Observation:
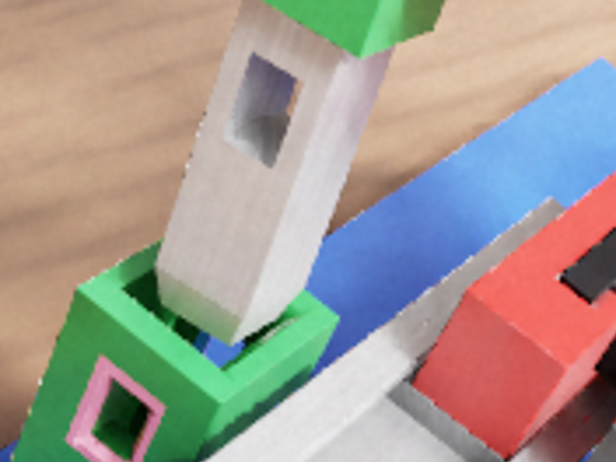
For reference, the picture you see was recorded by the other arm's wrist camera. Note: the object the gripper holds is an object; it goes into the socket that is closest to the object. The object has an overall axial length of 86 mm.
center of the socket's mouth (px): (214, 302)
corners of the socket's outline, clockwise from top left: (125, 289), (206, 240), (299, 314), (223, 368)
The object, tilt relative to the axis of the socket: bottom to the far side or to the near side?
near side
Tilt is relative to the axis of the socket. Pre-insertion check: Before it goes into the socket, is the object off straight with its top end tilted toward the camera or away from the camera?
Its top end is tilted 10° away from the camera.
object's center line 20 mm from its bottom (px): (263, 185)
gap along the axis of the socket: 2 mm
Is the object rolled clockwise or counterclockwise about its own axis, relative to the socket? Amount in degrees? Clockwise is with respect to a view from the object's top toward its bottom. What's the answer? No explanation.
1 degree counterclockwise
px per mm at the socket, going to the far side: 5.2
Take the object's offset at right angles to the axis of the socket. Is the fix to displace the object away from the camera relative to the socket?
Yes
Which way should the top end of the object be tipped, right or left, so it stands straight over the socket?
It should be tipped right.
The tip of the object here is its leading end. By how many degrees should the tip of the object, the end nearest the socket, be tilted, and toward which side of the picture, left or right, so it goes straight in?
4° to the left
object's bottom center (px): (218, 312)
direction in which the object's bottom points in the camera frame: [-0.42, 0.79, 0.45]
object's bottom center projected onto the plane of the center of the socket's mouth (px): (214, 321)
